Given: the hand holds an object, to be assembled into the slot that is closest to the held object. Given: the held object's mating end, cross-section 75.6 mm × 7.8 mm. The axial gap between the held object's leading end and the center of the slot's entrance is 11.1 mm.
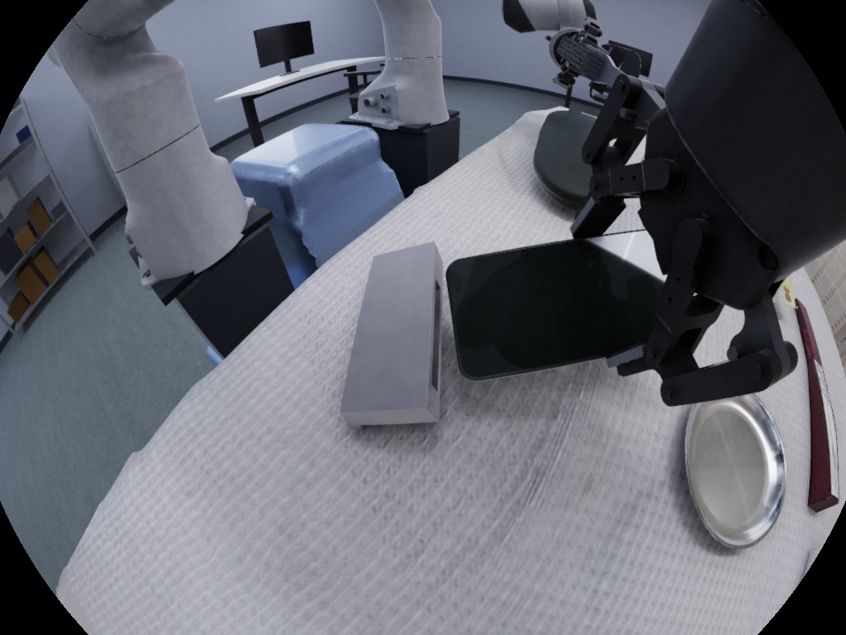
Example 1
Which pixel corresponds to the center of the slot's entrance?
[436, 329]

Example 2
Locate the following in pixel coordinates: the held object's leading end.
[452, 320]

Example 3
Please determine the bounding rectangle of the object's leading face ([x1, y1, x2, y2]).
[444, 268, 460, 375]

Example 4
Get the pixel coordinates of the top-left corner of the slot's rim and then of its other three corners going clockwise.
[435, 277], [440, 288], [437, 392], [431, 383]

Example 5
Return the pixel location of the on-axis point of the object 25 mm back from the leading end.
[494, 313]

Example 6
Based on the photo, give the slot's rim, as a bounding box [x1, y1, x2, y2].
[431, 277, 440, 392]

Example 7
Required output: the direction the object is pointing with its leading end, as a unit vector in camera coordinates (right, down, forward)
[-0.97, 0.17, 0.18]

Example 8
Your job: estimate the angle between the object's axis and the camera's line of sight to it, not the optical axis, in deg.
84

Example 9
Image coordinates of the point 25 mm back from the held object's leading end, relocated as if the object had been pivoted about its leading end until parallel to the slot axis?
[494, 313]

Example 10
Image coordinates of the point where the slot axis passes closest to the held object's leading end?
[454, 326]

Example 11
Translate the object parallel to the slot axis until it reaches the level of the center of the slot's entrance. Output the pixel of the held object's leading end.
[434, 323]

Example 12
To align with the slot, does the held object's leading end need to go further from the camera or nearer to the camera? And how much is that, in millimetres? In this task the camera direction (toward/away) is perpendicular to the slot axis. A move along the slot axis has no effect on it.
Can't tell exactly from this view: probably between 1.0 mm nearer and 9.0 mm further. I'd look again from closer, or from another side.

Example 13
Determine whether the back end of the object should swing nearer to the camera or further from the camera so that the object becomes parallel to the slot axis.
Nearer

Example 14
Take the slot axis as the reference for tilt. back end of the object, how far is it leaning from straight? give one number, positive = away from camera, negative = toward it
+6°

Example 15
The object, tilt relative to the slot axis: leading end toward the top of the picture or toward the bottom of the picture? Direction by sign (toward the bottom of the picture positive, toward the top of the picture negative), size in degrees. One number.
0

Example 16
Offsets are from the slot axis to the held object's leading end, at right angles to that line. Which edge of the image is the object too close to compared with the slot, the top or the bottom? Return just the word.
top

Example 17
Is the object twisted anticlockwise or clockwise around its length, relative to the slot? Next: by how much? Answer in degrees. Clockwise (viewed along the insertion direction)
22° anticlockwise
